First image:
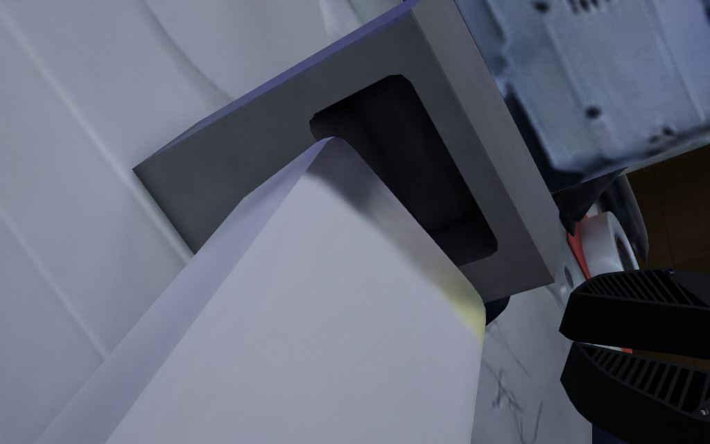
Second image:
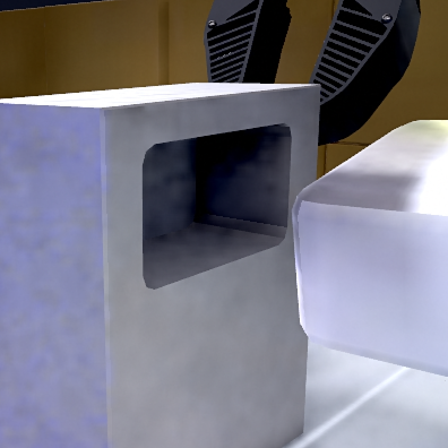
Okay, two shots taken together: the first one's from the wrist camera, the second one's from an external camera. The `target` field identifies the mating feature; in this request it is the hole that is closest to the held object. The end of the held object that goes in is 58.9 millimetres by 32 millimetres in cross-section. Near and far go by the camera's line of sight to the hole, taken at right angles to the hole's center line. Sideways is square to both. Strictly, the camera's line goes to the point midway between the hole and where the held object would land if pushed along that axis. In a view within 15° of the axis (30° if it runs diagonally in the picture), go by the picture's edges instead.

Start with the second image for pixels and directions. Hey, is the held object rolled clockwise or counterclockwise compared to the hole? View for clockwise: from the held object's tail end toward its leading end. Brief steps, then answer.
Across its leading end, its midline runs from (346, 155) to (353, 283)
Matched to the hole, that would run from (351, 152) to (348, 286)
So it's rolled about 10° counterclockwise
So: Counterclockwise
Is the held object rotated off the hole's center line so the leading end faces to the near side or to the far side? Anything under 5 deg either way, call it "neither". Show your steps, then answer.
If it were straight, the held object would be seen about 64° from end-on
It's seen about 66° from end-on
Its tail end leans 66 - 64 = 2° to the far side, so its leading end points to the near side
So: neither
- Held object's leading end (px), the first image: (371, 246)
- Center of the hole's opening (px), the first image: (403, 186)
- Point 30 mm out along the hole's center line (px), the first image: (376, 238)
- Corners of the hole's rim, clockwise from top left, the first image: (303, 119), (402, 67), (503, 251), (404, 284)
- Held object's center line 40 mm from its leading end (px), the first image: (324, 356)
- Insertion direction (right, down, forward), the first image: [0.29, -0.48, 0.82]
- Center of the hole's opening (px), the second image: (223, 200)
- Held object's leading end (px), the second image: (349, 221)
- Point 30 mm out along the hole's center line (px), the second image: (335, 217)
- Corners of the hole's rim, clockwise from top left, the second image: (141, 146), (292, 121), (287, 242), (143, 293)
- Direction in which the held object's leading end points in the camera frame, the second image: [-0.71, -0.12, 0.69]
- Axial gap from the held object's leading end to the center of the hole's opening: 33.4 mm
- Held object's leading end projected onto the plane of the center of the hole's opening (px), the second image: (223, 202)
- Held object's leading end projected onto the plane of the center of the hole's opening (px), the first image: (402, 186)
